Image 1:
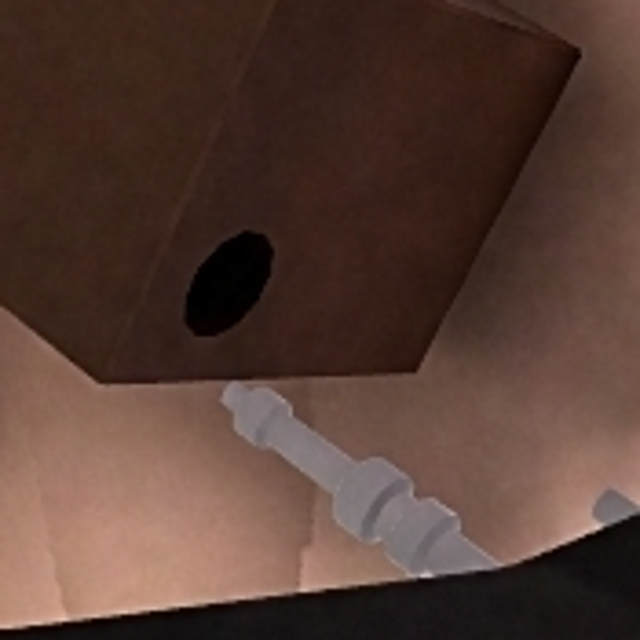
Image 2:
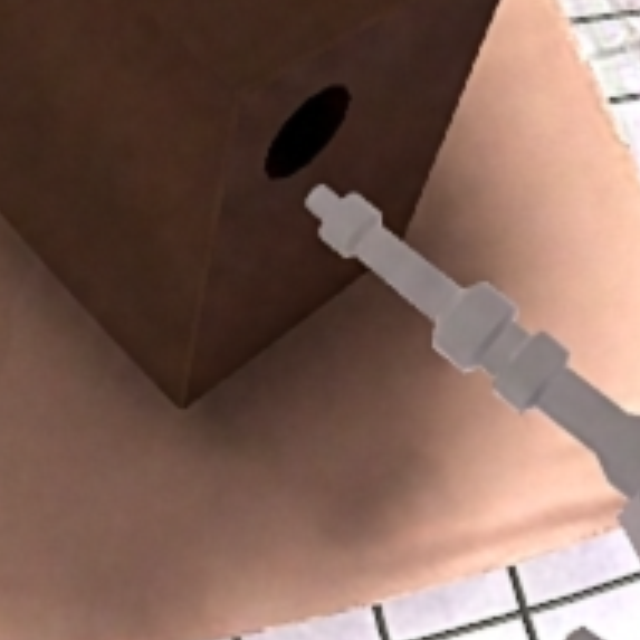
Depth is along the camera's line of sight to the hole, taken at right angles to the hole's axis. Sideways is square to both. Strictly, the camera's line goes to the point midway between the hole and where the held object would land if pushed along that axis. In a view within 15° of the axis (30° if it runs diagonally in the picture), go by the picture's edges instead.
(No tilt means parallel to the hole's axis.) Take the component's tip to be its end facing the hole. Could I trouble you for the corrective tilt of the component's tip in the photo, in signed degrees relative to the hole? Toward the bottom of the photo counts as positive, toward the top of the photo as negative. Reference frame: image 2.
-2°
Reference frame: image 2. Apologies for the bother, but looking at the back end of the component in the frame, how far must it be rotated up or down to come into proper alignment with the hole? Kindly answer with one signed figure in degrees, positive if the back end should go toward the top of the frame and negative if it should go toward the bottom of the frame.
-2°
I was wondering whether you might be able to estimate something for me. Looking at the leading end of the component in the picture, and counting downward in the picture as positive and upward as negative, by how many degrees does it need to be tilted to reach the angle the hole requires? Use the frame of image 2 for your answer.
-2°
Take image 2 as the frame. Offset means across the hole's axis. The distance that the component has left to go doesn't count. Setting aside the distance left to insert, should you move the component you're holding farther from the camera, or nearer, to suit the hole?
Farther
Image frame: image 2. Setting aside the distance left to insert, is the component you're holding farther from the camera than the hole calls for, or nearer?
Nearer
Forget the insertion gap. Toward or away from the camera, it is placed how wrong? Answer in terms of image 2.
Too much toward the camera
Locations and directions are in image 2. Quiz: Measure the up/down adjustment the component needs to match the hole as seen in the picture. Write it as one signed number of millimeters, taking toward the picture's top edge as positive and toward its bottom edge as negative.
+3.4 mm
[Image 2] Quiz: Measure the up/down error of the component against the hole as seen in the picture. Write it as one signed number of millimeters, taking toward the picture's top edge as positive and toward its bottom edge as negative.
-3.4 mm
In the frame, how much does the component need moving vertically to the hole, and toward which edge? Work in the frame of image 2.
3.4 mm, toward the top edge
